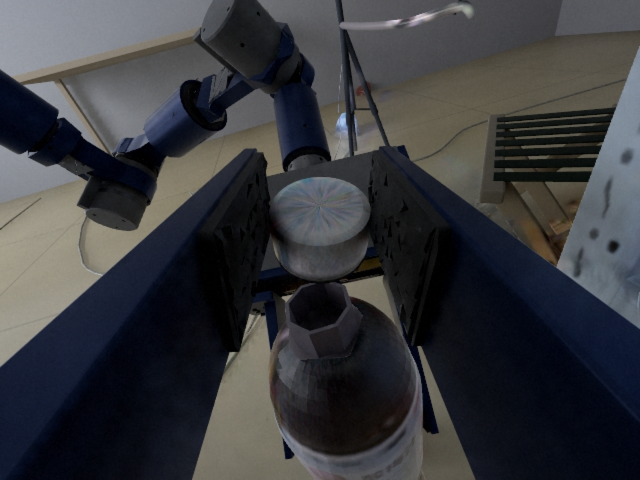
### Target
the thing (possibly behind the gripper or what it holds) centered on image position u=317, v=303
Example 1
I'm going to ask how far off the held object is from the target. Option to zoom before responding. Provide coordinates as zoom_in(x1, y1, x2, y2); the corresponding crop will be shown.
zoom_in(230, 180, 430, 380)
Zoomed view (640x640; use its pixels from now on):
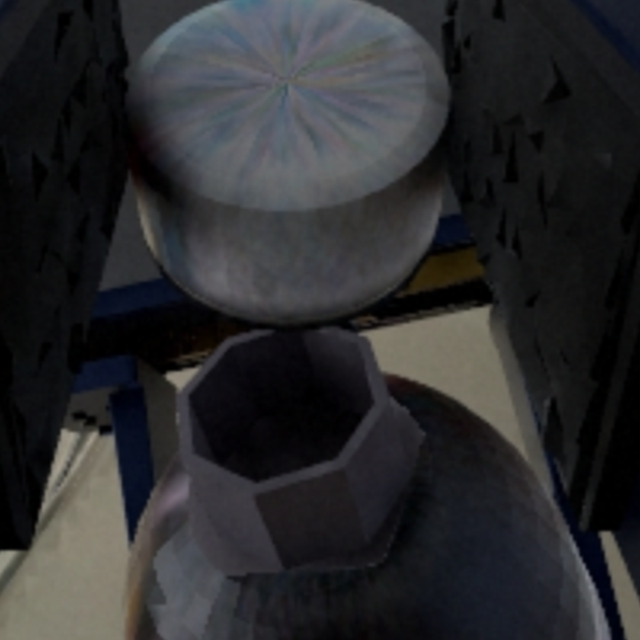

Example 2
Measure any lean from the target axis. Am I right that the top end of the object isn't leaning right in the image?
No

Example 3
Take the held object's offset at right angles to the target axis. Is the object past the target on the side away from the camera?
Yes

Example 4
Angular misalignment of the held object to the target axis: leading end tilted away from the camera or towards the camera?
away

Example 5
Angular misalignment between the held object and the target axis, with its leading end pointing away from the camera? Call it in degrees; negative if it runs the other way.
15

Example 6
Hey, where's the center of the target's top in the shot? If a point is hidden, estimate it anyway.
(278, 396)

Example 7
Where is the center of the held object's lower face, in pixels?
(290, 207)

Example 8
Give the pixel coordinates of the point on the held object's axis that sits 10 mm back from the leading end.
(287, 143)

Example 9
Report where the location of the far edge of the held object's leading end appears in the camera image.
(261, 108)

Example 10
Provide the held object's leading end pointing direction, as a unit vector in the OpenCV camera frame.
[0.03, 0.66, 0.75]

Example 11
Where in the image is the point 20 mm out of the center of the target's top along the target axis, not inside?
(235, 271)

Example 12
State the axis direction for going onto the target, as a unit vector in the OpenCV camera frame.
[0.22, 0.79, 0.57]

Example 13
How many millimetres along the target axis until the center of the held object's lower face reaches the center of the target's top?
22 mm

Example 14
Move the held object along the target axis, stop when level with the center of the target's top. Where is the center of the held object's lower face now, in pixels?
(329, 346)

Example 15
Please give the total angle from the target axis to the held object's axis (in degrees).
17

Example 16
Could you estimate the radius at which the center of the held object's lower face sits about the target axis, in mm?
9
